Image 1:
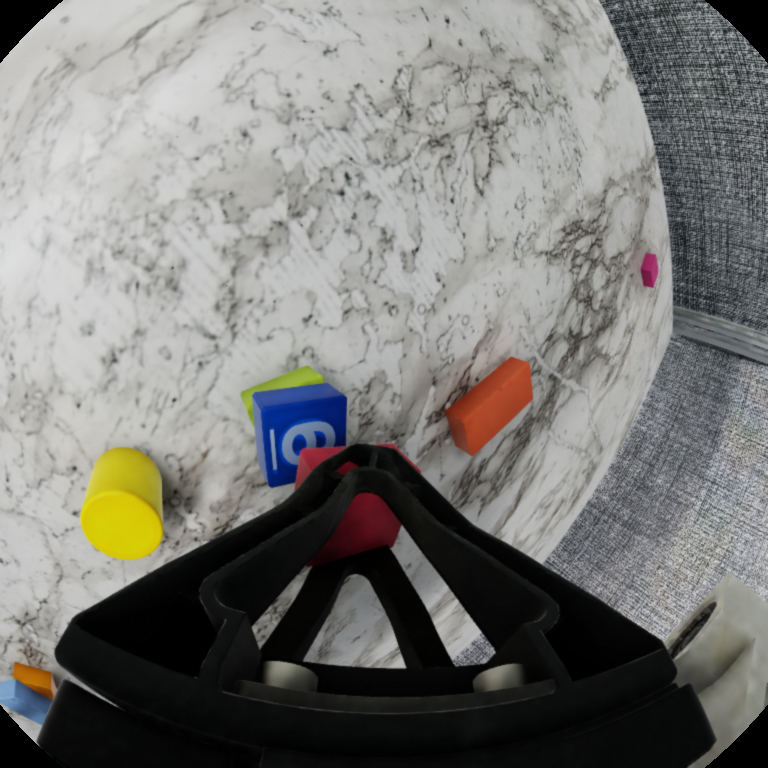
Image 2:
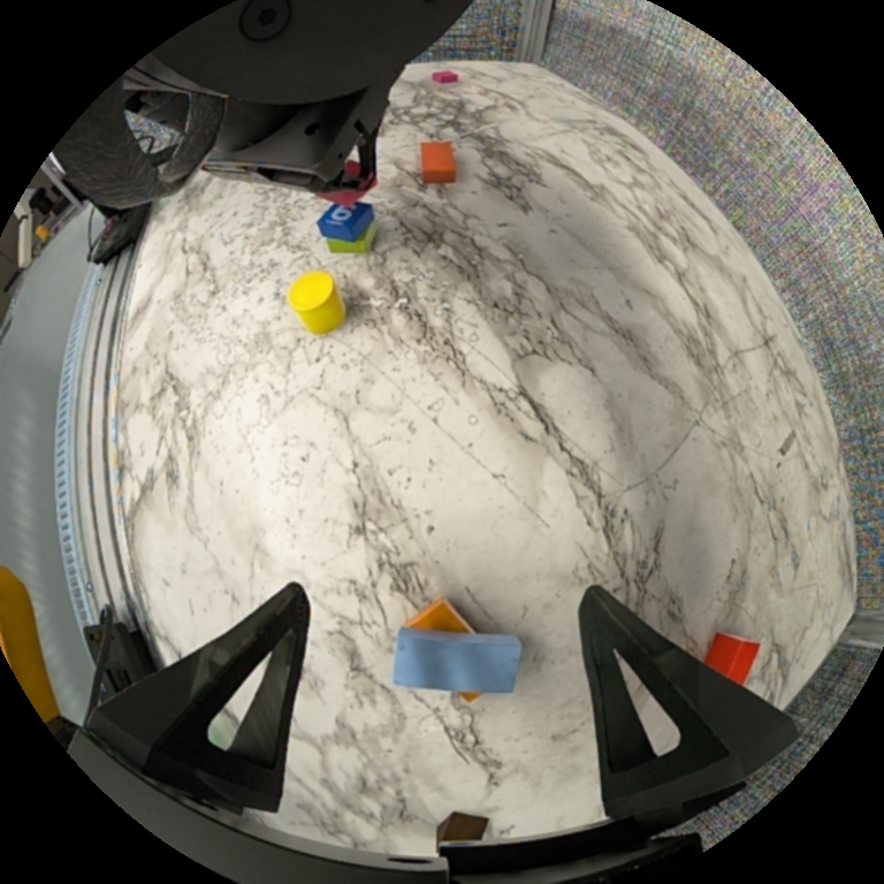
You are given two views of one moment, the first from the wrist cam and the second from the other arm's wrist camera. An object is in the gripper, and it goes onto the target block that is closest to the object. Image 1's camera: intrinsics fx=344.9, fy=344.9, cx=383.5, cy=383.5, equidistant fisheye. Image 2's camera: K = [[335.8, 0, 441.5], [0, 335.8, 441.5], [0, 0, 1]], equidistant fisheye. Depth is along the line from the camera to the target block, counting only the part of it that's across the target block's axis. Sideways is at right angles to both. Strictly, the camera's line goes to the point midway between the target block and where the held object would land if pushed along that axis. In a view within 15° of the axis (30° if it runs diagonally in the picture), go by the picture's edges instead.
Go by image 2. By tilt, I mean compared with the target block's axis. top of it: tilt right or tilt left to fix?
left

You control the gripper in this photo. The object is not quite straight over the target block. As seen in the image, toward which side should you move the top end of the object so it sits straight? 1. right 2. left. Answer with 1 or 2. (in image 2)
2

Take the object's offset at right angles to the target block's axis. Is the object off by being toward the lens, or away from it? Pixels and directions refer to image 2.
Toward the lens, 1.9 mm.

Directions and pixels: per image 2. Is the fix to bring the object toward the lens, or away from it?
Away from the lens, 1.9 mm.

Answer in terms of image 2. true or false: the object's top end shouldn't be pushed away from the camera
false

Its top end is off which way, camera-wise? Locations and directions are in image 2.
Toward the camera.

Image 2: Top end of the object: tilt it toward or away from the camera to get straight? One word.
away

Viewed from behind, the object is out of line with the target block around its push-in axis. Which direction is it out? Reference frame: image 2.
Clockwise

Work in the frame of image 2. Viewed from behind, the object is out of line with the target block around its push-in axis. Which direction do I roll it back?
Counterclockwise

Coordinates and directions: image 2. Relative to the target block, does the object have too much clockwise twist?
Yes.

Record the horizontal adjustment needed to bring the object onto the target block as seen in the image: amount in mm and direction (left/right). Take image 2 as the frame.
5.4 mm left

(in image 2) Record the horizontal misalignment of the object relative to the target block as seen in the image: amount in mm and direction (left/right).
5.4 mm right

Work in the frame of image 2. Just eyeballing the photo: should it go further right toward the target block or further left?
It should go further left.
